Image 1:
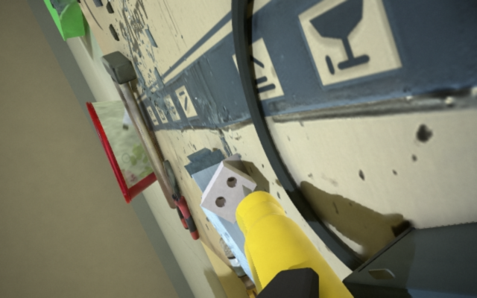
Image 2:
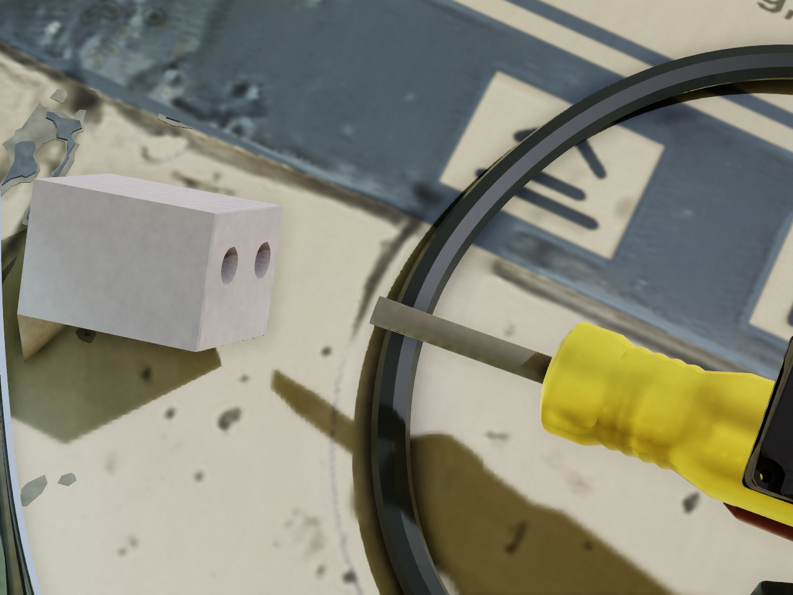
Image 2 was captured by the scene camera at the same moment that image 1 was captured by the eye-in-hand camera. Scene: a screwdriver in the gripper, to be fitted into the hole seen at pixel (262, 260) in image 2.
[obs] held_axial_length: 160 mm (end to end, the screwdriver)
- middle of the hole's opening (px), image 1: (232, 182)
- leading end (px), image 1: (245, 187)
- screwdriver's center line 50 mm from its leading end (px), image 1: (259, 214)
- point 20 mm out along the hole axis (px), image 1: (233, 186)
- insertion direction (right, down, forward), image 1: [-0.08, -0.06, 1.00]
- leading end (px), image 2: (374, 309)
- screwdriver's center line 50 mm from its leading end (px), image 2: (577, 381)
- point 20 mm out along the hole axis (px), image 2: (344, 276)
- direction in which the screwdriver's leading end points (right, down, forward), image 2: [-0.87, -0.30, 0.39]
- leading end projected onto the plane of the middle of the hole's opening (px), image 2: (266, 287)
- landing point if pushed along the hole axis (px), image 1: (241, 181)
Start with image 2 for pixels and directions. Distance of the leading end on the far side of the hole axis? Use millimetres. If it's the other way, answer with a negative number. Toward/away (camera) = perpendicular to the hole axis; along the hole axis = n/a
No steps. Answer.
5
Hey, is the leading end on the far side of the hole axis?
yes
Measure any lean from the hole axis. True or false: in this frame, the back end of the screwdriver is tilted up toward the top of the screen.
False
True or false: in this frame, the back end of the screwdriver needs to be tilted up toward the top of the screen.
True
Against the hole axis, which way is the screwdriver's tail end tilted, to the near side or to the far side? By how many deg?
near side, 4 degrees
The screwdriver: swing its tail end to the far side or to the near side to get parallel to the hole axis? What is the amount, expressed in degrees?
far side, 4 degrees
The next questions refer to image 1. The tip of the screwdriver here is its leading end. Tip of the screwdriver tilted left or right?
Left
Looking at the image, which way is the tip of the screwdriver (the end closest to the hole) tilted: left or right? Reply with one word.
left
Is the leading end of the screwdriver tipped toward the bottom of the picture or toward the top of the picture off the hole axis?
up
